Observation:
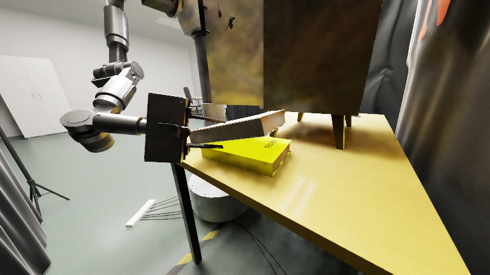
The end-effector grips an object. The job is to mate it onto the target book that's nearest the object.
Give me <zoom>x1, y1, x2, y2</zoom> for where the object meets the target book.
<zoom>170, 70, 340, 240</zoom>
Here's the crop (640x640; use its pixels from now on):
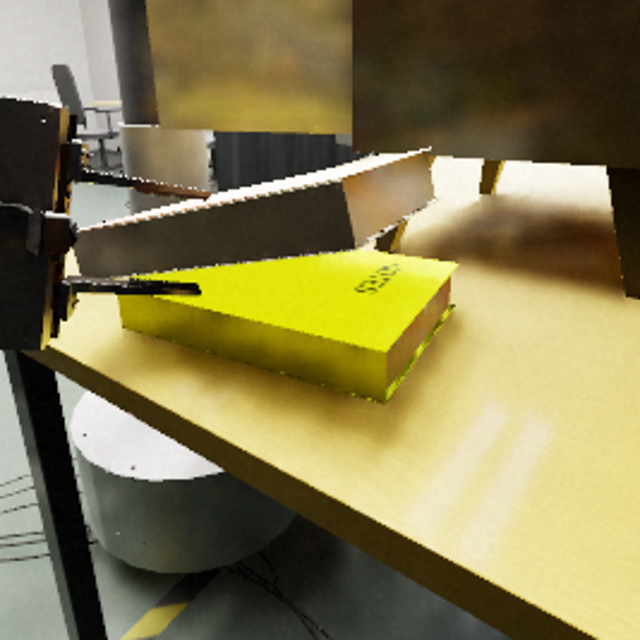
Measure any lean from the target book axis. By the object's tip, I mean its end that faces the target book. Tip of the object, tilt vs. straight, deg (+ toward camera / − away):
9°
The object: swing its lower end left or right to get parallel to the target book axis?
left
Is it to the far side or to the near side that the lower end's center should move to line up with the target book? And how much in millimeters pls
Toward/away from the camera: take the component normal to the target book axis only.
Hard to tell from this view: somewhere between 16.0 mm to the far side and 40.0 mm to the far side. A closer look or another angle would help.
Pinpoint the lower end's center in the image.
[263, 240]
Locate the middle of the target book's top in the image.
[290, 274]
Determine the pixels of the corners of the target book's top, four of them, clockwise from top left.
[114, 285], [235, 231], [458, 263], [386, 349]
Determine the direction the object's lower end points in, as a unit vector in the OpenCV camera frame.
[0.22, 0.96, 0.16]
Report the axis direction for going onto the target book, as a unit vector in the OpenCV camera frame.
[0.04, 0.95, 0.32]
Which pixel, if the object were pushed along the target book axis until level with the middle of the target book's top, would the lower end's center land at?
[266, 284]
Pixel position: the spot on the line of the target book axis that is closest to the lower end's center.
[288, 231]
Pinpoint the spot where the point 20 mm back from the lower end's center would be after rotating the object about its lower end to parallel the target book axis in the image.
[262, 215]
